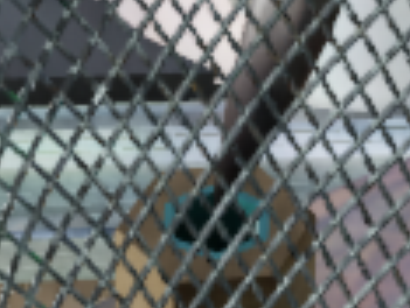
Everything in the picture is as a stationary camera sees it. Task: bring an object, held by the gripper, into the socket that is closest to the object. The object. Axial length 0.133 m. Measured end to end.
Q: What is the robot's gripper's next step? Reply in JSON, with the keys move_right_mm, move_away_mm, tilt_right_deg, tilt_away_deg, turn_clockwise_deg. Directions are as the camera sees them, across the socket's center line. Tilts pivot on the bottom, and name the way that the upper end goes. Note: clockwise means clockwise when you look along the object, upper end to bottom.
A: {"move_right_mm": -0.3, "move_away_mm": 0.3, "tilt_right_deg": -18, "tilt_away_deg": -7, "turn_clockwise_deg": 0}
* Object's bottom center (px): [218, 210]
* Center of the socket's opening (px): [216, 221]
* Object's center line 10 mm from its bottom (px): [249, 129]
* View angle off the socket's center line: 49°
